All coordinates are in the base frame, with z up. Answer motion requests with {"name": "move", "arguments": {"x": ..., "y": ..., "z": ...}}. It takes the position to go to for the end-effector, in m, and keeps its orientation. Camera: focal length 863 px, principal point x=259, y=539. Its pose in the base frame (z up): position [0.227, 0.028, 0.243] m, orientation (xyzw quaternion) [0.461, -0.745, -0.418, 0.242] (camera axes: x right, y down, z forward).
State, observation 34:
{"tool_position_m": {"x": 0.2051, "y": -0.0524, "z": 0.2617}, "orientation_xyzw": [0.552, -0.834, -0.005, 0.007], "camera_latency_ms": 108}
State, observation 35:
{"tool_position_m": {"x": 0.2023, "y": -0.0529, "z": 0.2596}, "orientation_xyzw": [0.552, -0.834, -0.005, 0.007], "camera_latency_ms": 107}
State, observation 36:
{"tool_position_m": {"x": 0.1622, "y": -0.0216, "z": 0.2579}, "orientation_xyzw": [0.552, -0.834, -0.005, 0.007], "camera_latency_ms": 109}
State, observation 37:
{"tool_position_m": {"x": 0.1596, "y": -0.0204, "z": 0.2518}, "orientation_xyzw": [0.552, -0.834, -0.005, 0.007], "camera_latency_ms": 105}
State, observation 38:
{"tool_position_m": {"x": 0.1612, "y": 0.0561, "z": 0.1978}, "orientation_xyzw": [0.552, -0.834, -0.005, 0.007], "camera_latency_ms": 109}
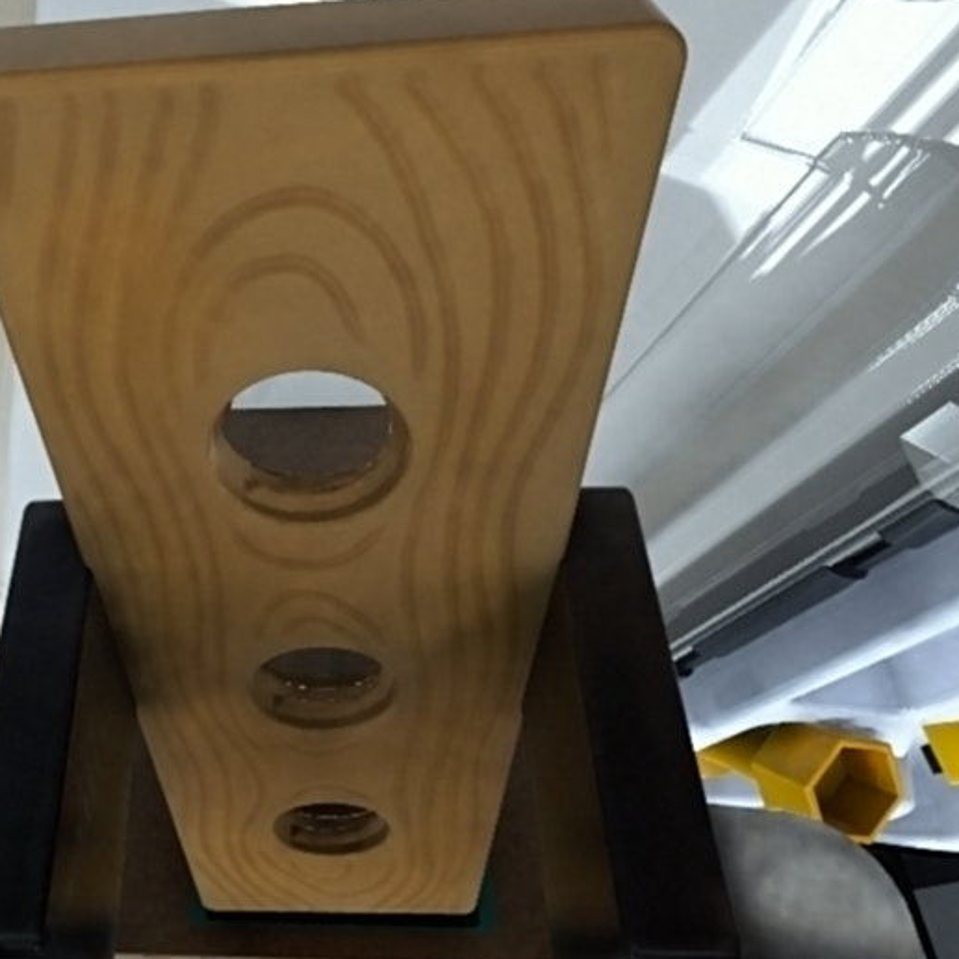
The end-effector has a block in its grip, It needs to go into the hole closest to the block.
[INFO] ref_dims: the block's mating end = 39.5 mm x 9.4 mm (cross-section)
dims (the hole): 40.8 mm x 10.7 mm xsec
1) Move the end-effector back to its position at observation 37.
{"name": "move", "arguments": {"x": 0.1596, "y": -0.0204, "z": 0.2518}}

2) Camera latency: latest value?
109 ms

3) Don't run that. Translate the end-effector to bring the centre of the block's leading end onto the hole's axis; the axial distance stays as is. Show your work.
Now at {"x": 0.1612, "y": 0.0561, "z": 0.1978}
Move by {"x": -0.0002, "y": -0.0005, "z": 0.0002}
x: 0.1612 - 0.0002 = 0.1610
y: 0.0561 - 0.0005 = 0.0556
z: 0.1978 + 0.0002 = 0.1980
So: {"name": "move", "arguments": {"x": 0.1610, "y": 0.0556, "z": 0.1980}}
